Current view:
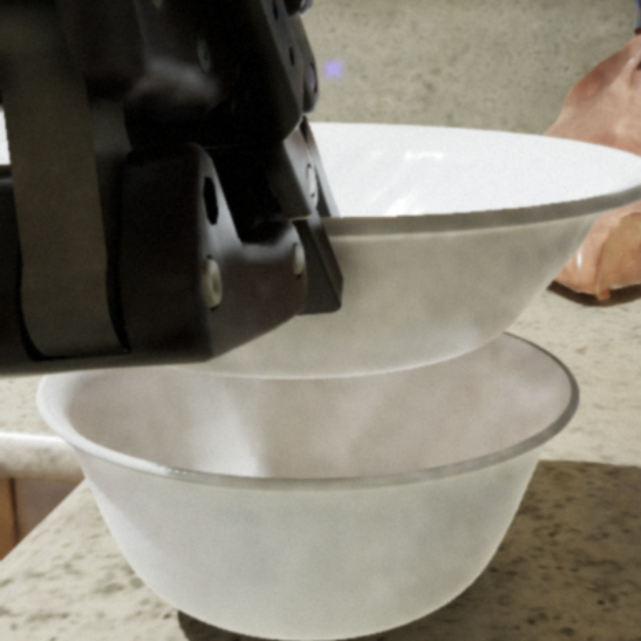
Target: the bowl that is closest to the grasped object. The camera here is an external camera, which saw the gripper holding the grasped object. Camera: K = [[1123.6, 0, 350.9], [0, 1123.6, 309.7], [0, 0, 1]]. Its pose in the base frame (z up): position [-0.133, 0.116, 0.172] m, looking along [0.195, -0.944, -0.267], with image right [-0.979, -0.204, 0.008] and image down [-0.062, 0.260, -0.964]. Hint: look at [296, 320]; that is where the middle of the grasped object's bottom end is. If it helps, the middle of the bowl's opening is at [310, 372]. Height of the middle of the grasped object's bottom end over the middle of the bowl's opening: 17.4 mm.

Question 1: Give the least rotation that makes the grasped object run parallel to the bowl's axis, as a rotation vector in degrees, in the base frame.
[-1, 0, 0]

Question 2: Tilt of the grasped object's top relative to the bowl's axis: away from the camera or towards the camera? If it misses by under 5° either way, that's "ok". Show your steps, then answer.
If it were straight, the grasped object would be seen about 74° from end-on
It's seen about 75° from end-on
Its top leans 75 - 74 = 1° away from the camera, so its lower end points towards the camera
Answer: ok

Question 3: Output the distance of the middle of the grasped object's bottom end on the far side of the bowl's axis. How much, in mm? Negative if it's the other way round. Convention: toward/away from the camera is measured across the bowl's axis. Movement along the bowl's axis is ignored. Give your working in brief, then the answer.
Lower end at [296, 320], bowl at [310, 372]
Gap along the axis ≈ 17.4 mm
Pushed straight in, it lands at [297, 381]
Its miss has a component of 9.3 px towards the camera
Scale that way ≈ 1.17 px/mm
Offset = 9.3 / 1.17 = 7.9 mm
Answer: -7.9

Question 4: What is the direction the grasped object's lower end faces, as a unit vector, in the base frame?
[0.00, 0.01, -1.00]

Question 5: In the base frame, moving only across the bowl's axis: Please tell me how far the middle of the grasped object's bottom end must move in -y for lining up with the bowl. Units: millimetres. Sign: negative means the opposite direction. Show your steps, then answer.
Move right ≈ 3.6 mm, along [-0.97, -0.24, 0.00]
Move away from the camera ≈ 7.9 mm, along [0.24, -0.97, 0.00]
y: 3.6 × -0.24 + 7.9 × -0.97 = -8.5 mm
Answer: +8.5
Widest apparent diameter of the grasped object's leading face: 405 px
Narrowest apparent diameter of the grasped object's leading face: 110 px
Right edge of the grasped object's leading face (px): [495, 319]
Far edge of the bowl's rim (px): [309, 305]
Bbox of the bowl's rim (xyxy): [48, 305, 570, 476]
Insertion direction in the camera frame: [-0.01, 0.96, 0.27]
